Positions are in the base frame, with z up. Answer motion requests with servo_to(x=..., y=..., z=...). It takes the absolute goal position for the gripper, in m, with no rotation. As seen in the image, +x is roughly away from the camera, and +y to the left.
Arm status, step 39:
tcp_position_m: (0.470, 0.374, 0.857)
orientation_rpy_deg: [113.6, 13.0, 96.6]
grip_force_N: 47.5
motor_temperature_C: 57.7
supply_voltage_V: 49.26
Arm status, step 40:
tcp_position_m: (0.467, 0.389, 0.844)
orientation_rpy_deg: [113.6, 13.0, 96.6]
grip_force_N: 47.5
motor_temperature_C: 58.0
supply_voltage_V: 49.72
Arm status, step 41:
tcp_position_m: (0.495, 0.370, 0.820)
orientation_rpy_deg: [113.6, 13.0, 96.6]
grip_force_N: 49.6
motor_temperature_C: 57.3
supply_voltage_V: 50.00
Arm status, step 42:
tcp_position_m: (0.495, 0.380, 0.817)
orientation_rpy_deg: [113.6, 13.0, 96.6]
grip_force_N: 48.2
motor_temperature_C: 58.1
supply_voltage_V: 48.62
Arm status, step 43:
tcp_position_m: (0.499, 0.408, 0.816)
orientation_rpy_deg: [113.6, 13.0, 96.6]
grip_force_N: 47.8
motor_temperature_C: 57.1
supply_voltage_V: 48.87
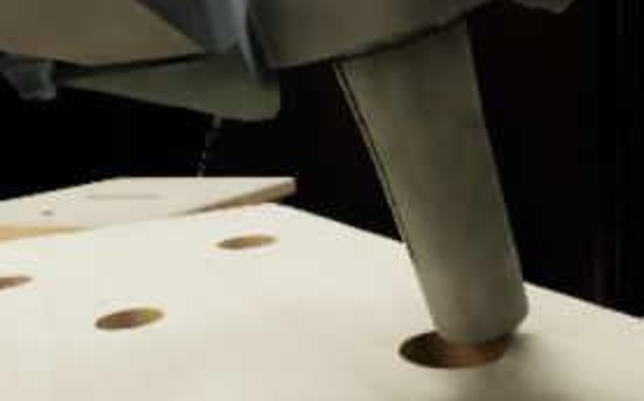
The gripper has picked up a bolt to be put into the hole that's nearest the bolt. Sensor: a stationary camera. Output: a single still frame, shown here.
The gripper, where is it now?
(0.499, 0.408, 0.816)
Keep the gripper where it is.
servo_to(x=0.499, y=0.408, z=0.816)
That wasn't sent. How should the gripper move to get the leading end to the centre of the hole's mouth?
servo_to(x=0.495, y=0.413, z=0.813)
